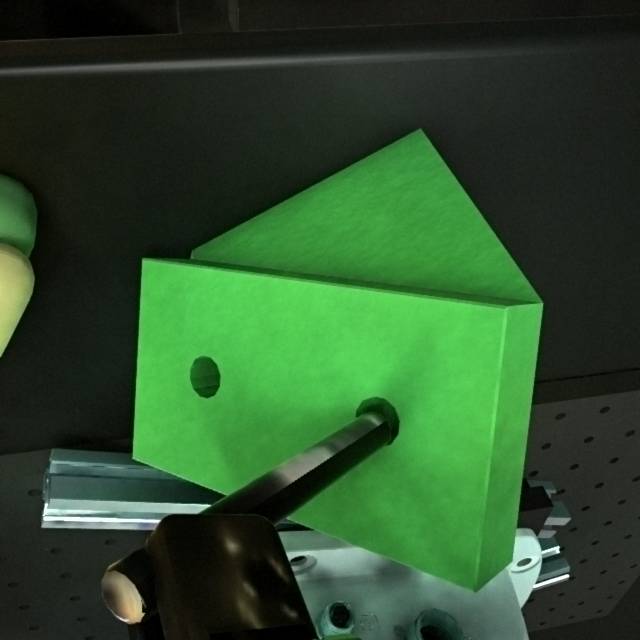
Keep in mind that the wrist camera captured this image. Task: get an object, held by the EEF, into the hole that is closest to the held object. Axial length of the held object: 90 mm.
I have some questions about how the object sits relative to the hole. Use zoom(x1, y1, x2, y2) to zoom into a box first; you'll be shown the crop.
zoom(290, 360, 440, 510)
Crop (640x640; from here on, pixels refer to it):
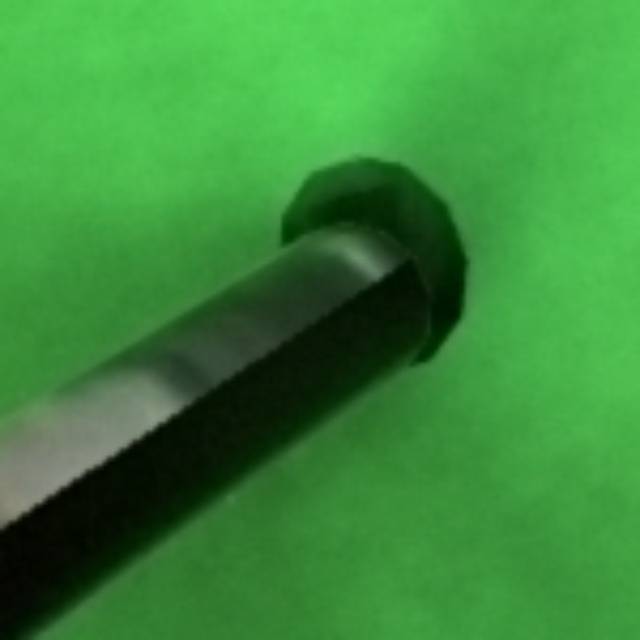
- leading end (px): (370, 292)
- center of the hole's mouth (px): (370, 264)
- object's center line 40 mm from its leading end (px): (14, 527)
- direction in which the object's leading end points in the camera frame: [0.50, -0.16, 0.85]
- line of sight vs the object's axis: 31°
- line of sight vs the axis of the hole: 34°
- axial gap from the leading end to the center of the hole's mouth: 1 mm
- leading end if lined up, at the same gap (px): (360, 267)
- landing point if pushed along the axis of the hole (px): (380, 288)
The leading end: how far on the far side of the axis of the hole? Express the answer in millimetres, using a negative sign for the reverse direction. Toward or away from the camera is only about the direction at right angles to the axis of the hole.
0
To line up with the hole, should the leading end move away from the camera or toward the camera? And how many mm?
0 mm
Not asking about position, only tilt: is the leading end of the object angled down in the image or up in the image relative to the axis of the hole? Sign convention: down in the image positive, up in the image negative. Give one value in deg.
-8
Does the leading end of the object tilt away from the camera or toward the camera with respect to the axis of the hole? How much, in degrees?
away, 4°
